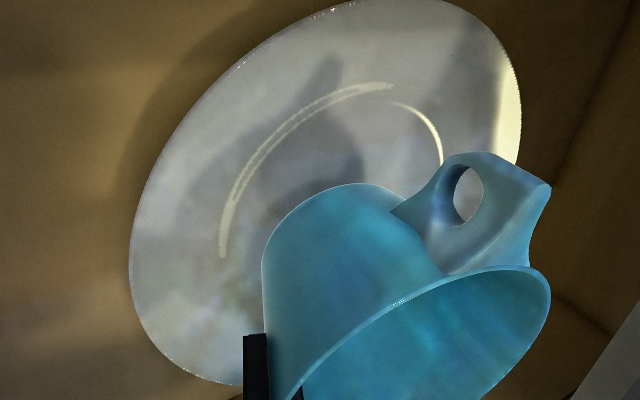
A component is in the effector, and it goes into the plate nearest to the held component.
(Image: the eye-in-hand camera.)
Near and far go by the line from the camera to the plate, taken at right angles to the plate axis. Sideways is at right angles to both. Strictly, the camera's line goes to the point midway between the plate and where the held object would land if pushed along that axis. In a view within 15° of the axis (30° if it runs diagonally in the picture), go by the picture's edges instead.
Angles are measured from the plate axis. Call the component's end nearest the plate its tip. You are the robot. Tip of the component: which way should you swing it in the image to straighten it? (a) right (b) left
b
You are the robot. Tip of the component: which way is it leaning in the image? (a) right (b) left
a
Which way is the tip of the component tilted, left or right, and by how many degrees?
Right, 6 degrees
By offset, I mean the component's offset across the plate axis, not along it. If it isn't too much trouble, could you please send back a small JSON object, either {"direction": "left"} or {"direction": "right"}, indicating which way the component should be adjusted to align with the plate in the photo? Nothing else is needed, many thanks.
{"direction": "right"}
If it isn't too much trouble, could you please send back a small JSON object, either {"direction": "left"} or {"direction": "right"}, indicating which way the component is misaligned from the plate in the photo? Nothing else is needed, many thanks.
{"direction": "left"}
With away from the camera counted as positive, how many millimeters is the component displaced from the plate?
-26.5 mm
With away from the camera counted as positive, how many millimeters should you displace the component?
26.5 mm
